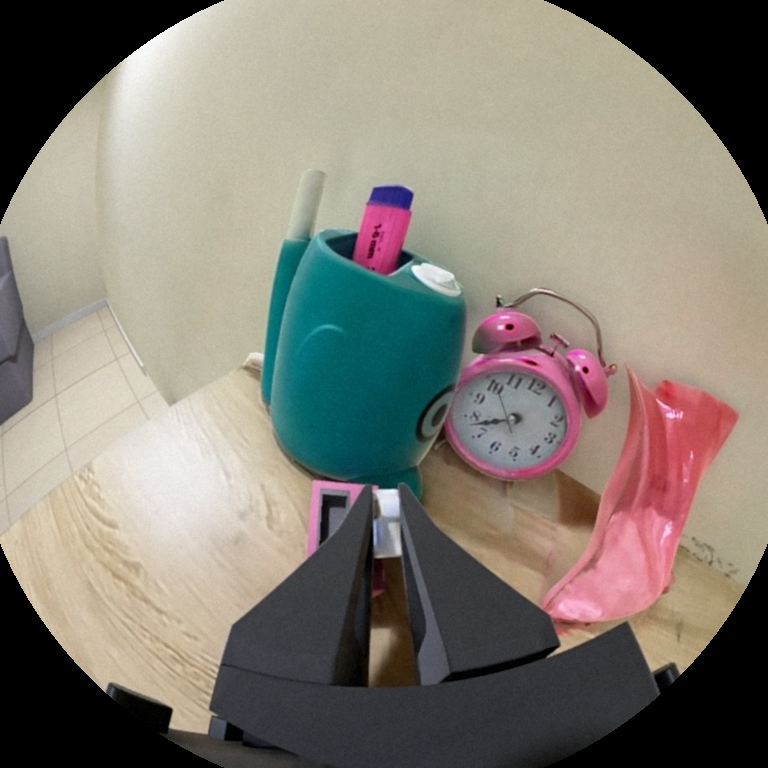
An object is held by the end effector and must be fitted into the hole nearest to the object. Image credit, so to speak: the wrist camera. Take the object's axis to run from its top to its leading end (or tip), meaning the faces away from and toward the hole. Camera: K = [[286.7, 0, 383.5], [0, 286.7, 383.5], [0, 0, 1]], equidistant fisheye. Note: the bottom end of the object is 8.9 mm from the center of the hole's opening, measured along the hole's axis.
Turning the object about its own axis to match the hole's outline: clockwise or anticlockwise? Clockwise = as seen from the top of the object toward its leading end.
Clockwise

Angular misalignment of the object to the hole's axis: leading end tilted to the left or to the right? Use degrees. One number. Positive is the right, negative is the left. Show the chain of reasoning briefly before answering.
Leading end at (384, 525)
10 mm back along its center line: (388, 520)
If it were straight, that would be at (390, 515)
The difference has a component of 0.6 px to the left
At about 2.73 px/mm, that's 0.6 / 2.73 = 0.2 mm
Its top leans asin(0.2 / 10) = 1° that way, so its leading end points to the right
Answer: 1

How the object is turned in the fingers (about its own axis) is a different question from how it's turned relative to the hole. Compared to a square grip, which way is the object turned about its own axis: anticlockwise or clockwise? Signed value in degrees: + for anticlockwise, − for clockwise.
2

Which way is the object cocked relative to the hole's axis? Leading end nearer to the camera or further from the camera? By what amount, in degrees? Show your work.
Leading end at (384, 525)
10 mm back along its center line: (388, 520)
If it were straight, that would be at (390, 515)
The difference has a component of 4.8 px nearer to the camera
At about 2.39 px/mm, that's 4.8 / 2.39 = 2.0 mm
Its top leans asin(2.0 / 10) = 12° that way, so its leading end points further from the camera
Answer: Further, 12°

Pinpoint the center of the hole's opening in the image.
(333, 522)

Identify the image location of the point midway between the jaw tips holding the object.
(385, 495)

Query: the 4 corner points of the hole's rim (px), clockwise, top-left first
(322, 493), (347, 496), (347, 554), (318, 552)

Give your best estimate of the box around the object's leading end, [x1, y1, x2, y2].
[370, 495, 399, 557]

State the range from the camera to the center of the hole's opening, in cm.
12.4 cm

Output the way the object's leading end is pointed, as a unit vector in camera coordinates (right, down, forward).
[-0.14, 0.63, 0.76]

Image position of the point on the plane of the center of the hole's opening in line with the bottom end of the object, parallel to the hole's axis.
(379, 533)

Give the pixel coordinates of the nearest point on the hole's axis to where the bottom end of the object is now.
(335, 514)
